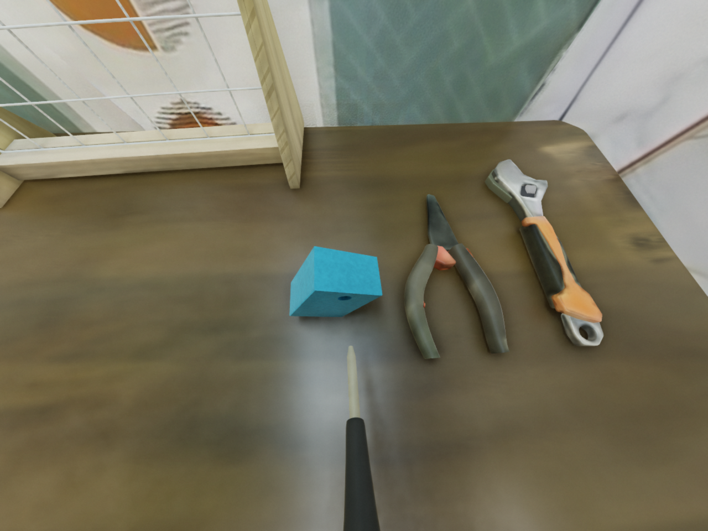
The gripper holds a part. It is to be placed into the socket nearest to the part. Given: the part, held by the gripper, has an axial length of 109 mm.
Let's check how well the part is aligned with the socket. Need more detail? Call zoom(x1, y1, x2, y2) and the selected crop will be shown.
zoom(280, 290, 430, 440)
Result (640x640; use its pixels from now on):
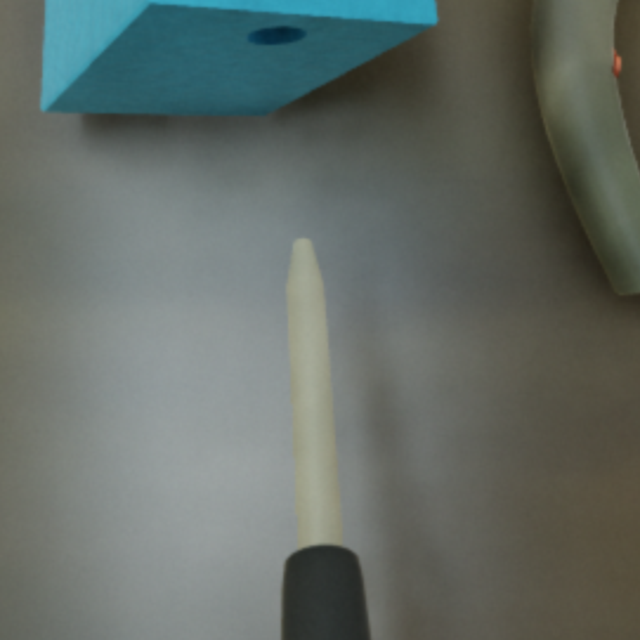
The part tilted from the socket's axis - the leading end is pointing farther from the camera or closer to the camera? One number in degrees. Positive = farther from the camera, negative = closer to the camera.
26
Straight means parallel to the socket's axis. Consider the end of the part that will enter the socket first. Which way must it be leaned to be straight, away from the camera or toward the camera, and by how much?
Toward the camera, 26°
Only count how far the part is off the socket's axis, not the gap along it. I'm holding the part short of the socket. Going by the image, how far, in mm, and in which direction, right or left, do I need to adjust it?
1.6 mm, left
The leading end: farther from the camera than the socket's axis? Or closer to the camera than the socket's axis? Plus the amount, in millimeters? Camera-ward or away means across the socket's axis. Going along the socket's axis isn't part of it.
closer, 3.8 mm
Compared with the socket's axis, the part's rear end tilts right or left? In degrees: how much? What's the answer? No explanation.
left, 1°
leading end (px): (302,242)
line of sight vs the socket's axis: 74°
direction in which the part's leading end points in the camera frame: [-0.07, -0.63, 0.77]
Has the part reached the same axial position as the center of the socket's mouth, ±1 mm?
no
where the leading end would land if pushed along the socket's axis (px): (287,27)
